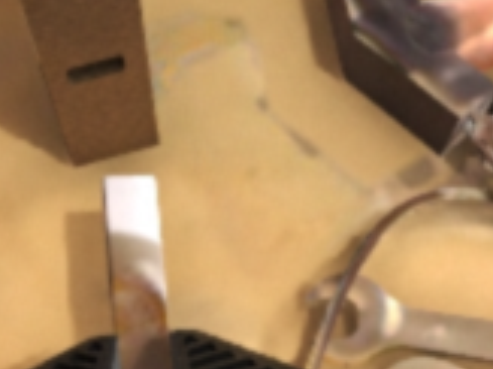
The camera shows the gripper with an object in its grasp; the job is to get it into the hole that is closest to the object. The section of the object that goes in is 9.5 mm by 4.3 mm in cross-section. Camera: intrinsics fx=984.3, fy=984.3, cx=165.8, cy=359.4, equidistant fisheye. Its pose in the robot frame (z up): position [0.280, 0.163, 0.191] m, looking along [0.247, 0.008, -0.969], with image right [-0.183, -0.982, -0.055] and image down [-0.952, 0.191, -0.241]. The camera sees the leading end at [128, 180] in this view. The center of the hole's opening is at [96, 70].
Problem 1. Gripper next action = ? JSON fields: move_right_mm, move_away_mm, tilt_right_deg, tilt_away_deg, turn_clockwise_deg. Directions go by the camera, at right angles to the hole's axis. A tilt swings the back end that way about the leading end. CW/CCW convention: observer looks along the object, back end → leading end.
{"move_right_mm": 0.0, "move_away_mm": -6.3, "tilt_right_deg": 10, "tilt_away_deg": 0, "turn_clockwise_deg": -10}

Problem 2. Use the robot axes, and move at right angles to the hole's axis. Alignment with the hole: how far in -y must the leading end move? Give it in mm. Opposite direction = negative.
-0.2

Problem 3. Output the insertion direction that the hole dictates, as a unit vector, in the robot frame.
[1.00, 0.08, 0.00]

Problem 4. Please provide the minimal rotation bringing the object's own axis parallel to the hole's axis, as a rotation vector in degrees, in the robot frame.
[0, 0, 10]

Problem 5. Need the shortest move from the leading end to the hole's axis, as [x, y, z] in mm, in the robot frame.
[0.0, 0.2, 6.3]
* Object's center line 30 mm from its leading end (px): [142, 341]
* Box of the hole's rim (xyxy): [65, 54, 126, 85]
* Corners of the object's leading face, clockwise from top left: [102, 176], [155, 174], [152, 184], [101, 187]
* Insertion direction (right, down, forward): [-0.26, -0.93, 0.25]
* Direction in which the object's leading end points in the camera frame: [-0.09, -0.97, 0.24]
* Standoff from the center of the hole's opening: 20.4 mm
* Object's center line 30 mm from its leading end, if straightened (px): [172, 336]
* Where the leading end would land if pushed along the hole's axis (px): [101, 87]
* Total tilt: 10°
